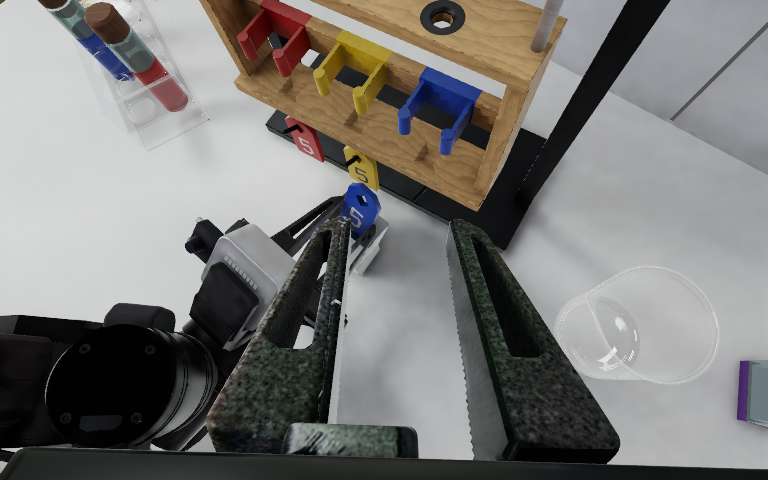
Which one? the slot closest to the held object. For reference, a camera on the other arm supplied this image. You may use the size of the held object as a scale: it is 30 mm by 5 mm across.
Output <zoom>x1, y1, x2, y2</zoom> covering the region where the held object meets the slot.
<zoom>300, 150, 400, 250</zoom>
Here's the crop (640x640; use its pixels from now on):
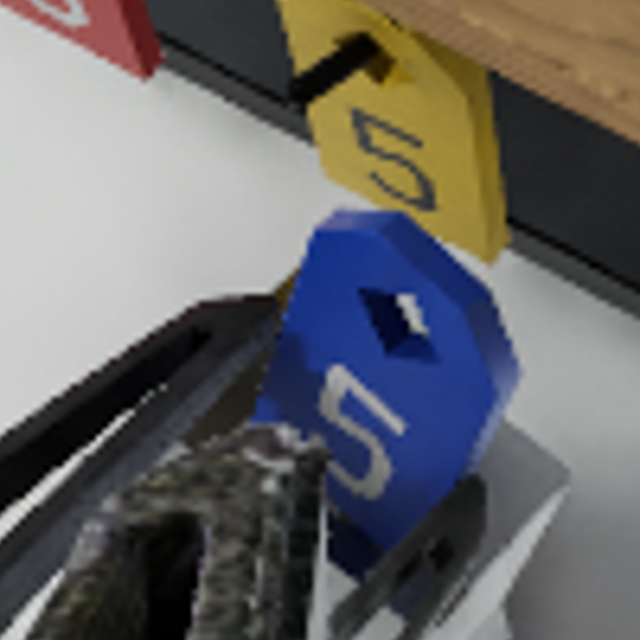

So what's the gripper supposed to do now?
Swing the held object's rear end 4° further from the camera, pivoting on its leading end. Roll it 5° anticlockwise, as seen from its rear end. Shift the held object 0.6 mm to the left. Then push it straight in.

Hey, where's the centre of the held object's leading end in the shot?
[341, 489]

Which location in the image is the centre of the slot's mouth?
[335, 491]

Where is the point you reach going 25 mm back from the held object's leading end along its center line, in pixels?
[378, 399]

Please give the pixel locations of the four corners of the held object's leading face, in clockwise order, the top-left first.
[248, 425], [273, 404], [435, 553], [410, 576]

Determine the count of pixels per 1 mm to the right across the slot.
7.5

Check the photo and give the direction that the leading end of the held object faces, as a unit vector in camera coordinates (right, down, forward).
[-0.25, 0.42, 0.87]

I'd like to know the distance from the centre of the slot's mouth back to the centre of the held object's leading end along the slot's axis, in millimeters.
0.8

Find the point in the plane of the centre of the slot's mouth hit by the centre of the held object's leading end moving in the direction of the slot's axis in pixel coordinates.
[340, 492]

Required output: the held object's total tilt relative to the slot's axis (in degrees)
4
